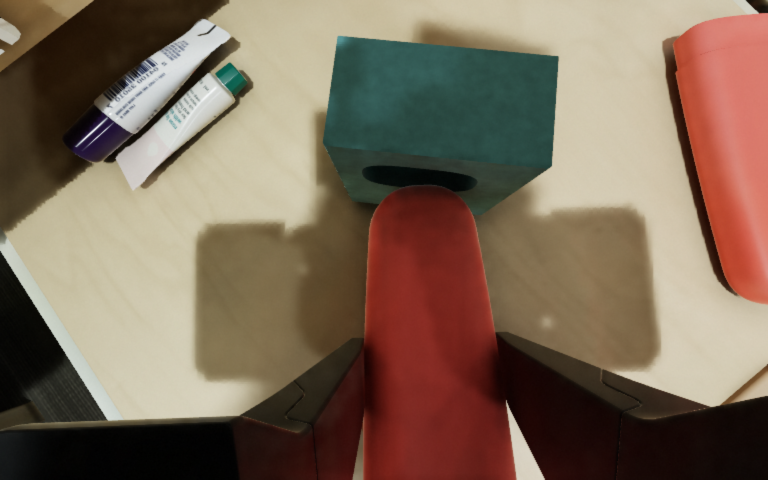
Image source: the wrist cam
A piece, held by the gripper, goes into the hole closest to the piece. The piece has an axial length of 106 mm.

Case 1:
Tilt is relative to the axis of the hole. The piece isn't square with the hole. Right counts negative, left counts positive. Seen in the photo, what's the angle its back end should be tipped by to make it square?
9°
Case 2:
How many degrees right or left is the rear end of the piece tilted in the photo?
9° right.
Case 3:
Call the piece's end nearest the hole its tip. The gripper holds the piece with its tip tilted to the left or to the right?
The tip is tilted to the left.
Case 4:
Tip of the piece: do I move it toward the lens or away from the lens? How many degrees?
Toward the lens, 7°
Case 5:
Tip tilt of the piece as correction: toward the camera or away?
As correction, the tip should be tilted 7° toward the camera.
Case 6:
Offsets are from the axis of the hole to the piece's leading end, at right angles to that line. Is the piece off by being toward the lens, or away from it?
Away from the lens, 7.5 mm.
